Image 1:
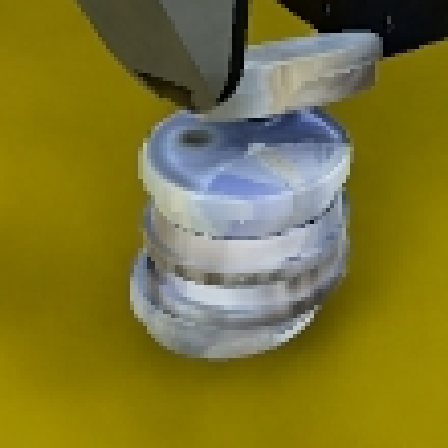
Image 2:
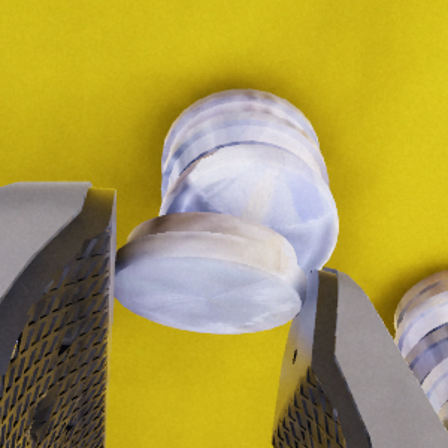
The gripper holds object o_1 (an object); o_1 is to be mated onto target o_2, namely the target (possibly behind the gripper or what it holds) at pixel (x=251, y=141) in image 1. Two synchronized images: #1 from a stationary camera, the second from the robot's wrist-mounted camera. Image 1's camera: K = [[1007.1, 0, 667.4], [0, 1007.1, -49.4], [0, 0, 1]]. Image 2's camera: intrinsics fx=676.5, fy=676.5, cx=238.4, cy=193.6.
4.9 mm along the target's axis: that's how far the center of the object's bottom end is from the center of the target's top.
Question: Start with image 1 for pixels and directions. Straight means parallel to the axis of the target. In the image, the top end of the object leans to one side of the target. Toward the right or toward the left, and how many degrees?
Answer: Toward the left, 13.0°

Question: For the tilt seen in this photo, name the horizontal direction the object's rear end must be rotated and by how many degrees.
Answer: Right, 13.0°

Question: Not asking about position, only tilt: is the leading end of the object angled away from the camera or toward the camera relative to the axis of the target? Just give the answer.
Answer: Toward

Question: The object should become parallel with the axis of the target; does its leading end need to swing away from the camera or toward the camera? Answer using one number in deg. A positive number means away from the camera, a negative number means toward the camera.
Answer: 20.5

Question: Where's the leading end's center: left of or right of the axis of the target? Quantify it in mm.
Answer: Right, 4 mm

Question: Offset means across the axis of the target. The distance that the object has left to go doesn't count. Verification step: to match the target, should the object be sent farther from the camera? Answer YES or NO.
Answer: NO

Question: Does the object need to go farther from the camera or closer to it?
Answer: Closer to the camera, by 3 mm.
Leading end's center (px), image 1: [288, 97]
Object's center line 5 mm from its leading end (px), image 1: [282, 61]
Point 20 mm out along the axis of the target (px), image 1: [260, 4]
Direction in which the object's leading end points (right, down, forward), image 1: [0.13, 0.99, 0.08]
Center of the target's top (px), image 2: [248, 237]
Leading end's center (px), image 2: [211, 255]
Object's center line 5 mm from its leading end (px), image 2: [207, 289]
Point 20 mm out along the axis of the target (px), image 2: [254, 342]
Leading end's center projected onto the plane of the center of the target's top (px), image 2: [211, 232]
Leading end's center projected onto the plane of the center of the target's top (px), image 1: [285, 128]
